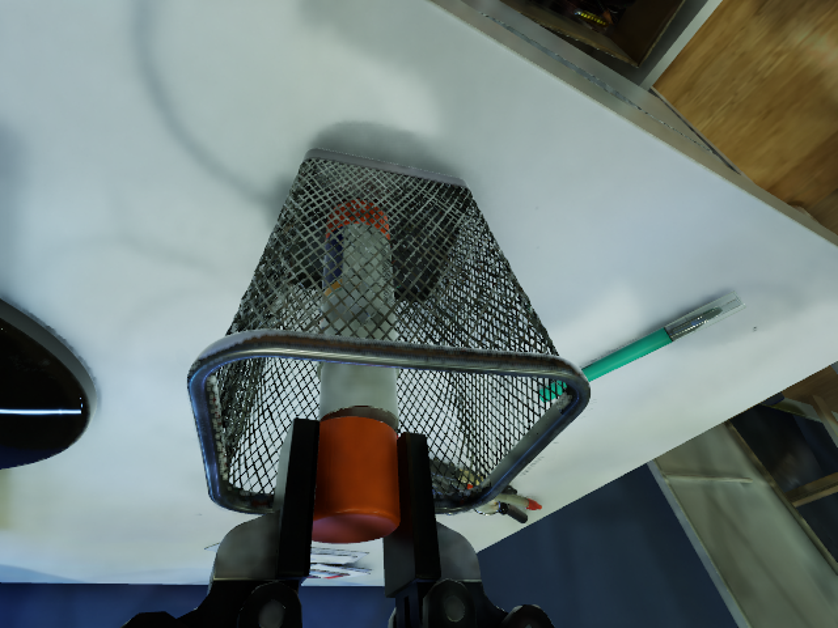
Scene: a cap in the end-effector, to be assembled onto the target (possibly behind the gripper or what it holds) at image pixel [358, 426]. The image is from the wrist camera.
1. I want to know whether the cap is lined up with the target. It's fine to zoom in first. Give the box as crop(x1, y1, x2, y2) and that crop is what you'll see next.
crop(270, 350, 480, 560)
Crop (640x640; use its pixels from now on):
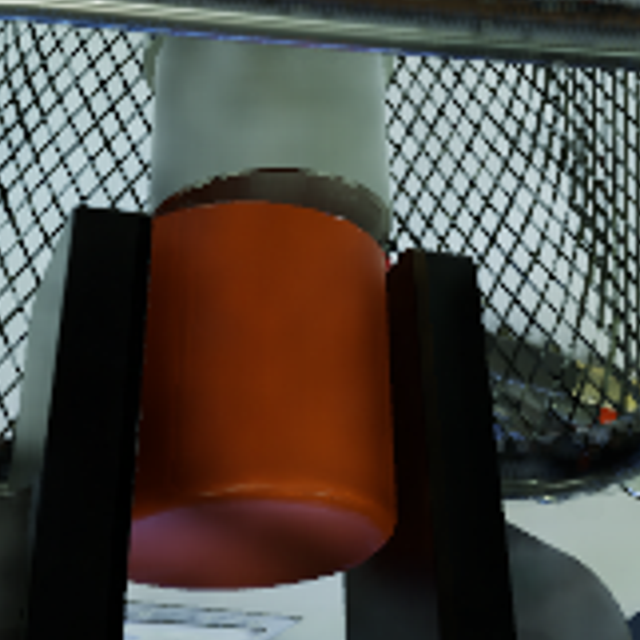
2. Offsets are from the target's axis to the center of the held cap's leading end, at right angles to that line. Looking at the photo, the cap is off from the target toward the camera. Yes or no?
No
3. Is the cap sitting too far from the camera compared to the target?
Yes
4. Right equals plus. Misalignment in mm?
-2.5 mm
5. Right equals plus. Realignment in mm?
2.5 mm
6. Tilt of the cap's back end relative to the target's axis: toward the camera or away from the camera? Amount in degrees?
0°
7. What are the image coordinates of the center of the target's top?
[270, 232]
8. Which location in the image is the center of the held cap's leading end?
[244, 271]
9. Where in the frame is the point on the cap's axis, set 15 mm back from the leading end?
[241, 426]
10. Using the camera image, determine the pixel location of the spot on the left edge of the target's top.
[145, 236]
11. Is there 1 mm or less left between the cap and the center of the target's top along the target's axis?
no
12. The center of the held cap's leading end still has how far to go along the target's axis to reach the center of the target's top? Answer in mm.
3.1 mm
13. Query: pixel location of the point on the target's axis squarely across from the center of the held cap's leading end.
[271, 261]
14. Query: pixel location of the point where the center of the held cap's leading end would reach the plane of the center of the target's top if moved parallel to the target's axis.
[244, 242]
